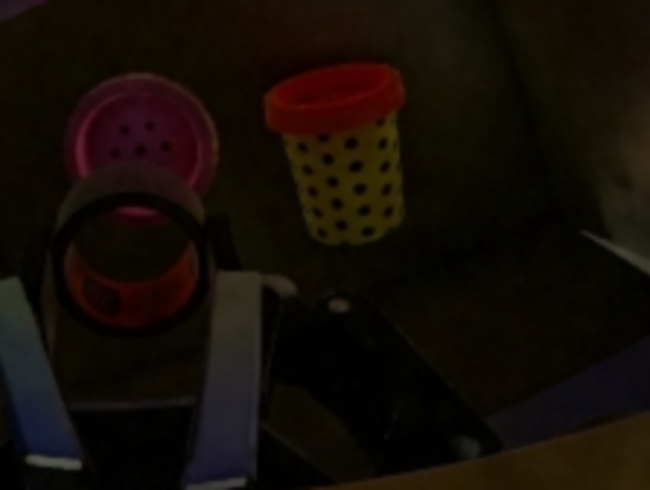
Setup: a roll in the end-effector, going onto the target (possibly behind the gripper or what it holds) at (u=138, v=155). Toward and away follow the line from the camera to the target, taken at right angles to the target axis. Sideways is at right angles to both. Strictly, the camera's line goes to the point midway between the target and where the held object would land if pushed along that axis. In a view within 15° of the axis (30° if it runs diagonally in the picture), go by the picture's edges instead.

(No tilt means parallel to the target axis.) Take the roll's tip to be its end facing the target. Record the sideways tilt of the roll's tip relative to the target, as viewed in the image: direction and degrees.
Left, 9°

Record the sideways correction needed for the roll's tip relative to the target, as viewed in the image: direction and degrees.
Right, 9°

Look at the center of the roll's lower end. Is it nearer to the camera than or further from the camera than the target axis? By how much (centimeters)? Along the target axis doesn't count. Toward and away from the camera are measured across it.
1.90 cm further
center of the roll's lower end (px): [131, 230]
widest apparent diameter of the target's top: 154 px
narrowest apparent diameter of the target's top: 148 px

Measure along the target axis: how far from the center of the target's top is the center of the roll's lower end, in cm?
Hard to tell from nearly end-on: probably 0.40 to 2.80 cm. A look from the side would help.
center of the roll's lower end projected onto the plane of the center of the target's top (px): [137, 216]
